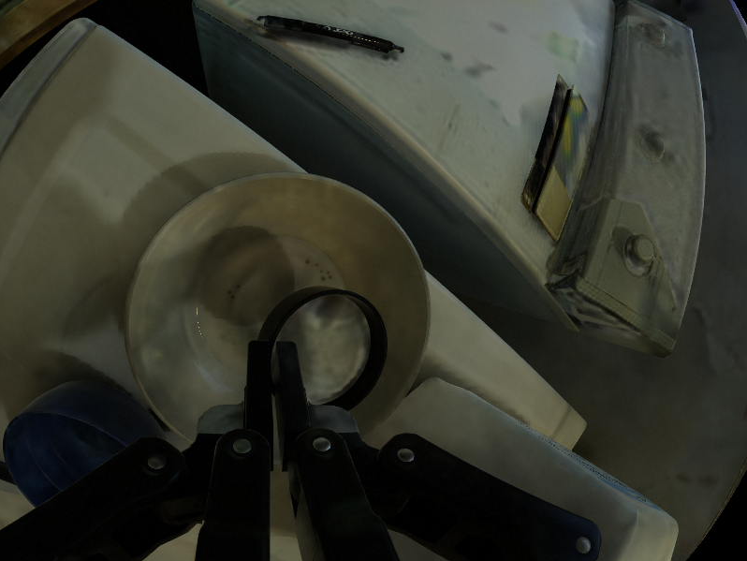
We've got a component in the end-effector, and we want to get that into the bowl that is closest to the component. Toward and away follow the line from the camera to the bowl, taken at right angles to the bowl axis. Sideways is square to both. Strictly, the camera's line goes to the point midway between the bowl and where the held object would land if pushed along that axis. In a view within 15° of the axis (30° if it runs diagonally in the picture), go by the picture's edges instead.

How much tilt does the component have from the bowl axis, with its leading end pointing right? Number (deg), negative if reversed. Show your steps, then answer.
Leading end at [316, 348]
10 mm back along its center line: [328, 355]
If it were straight, that would be at [323, 358]
The difference has a component of 5.9 px right
At about 2.76 px/mm, that's 5.9 / 2.76 = 2.1 mm
Its tail end leans asin(2.1 / 10) = 12° that way, so its leading end points left
Final answer: -12
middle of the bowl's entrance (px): [288, 341]
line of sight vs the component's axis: 32°
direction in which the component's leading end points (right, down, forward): [-0.44, -0.01, 0.90]
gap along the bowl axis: 14.0 mm
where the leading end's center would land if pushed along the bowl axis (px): [308, 336]
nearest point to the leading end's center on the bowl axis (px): [295, 353]
